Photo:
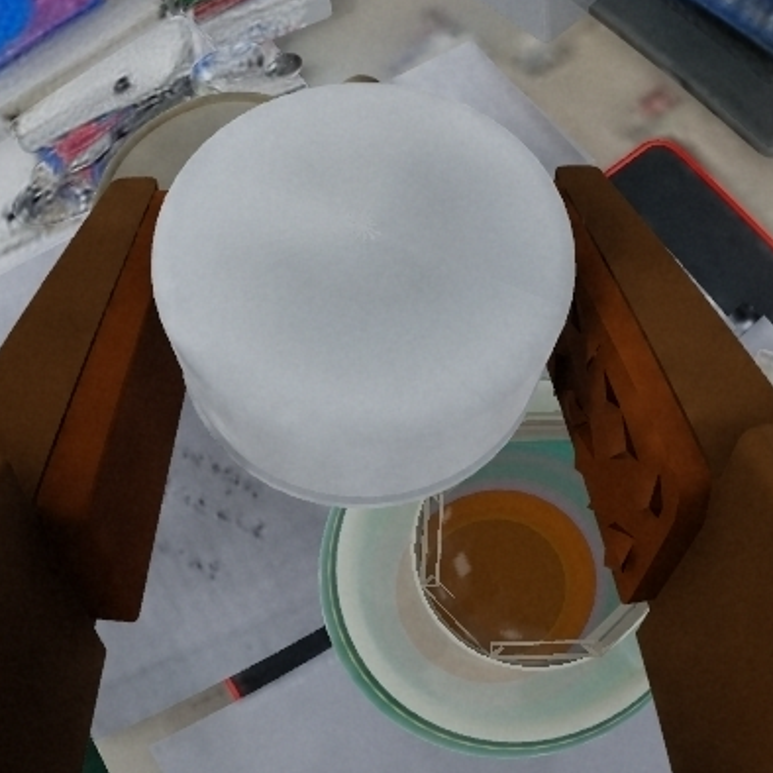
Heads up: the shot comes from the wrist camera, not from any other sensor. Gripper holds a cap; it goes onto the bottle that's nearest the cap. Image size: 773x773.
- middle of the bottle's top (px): (551, 533)
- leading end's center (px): (362, 334)
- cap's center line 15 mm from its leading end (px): (363, 234)
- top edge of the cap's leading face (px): (357, 190)

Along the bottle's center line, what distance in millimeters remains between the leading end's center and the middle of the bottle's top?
Hard to tell when looking along the axis: about 9 to 20 mm. A look from the side would settle it.
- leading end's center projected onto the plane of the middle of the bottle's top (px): (378, 375)

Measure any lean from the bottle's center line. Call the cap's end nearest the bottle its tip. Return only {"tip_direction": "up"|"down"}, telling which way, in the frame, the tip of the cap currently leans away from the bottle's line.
{"tip_direction": "down"}

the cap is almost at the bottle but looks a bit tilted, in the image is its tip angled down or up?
its tip is angled down.

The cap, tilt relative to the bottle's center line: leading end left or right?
left

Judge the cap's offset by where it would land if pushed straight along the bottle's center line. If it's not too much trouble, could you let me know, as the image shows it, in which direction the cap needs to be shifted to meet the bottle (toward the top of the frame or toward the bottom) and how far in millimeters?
Toward the bottom of the frame, 16.9 mm

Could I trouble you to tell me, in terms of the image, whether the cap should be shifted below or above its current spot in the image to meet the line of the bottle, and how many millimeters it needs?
Below, 16.9 mm
